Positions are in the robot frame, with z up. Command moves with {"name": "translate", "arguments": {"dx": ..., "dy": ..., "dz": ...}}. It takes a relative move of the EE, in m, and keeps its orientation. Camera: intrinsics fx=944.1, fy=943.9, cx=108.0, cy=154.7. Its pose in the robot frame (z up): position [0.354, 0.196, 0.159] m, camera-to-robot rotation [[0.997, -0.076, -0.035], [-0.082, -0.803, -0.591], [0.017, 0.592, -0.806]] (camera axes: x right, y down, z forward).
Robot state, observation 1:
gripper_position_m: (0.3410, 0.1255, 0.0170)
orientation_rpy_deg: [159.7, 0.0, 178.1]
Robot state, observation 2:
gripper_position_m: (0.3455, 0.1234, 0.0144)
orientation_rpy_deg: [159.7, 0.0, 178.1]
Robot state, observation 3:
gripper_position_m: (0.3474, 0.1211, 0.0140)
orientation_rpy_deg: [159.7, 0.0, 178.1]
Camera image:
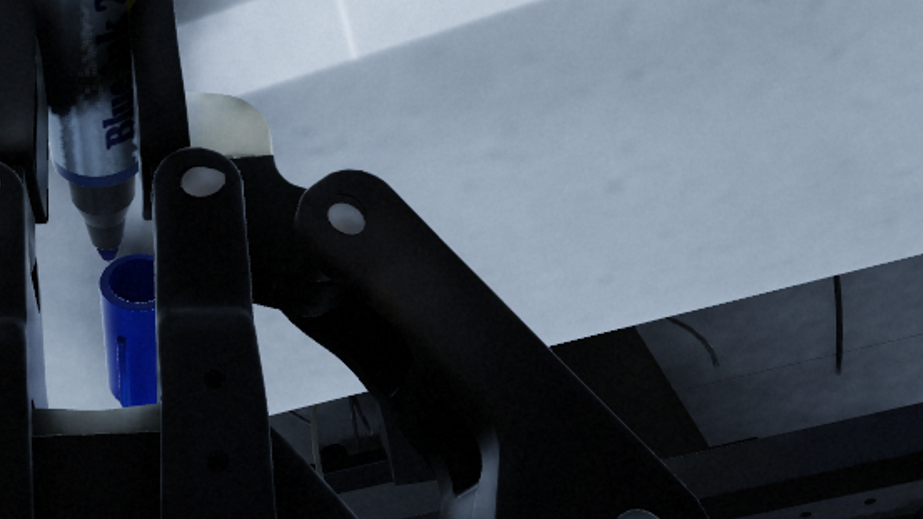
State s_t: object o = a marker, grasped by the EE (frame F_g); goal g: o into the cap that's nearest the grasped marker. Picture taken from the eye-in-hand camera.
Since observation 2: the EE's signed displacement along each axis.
(0.0019, -0.0023, -0.0004)
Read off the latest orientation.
[159.7, 0.0, 178.1]
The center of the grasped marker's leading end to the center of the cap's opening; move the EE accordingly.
{"name": "translate", "arguments": {"dx": 0.0060, "dy": -0.0095, "dz": -0.0030}}
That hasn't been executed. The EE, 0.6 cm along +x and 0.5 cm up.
{"name": "translate", "arguments": {"dx": 0.0060, "dy": 0.0000, "dz": 0.0050}}
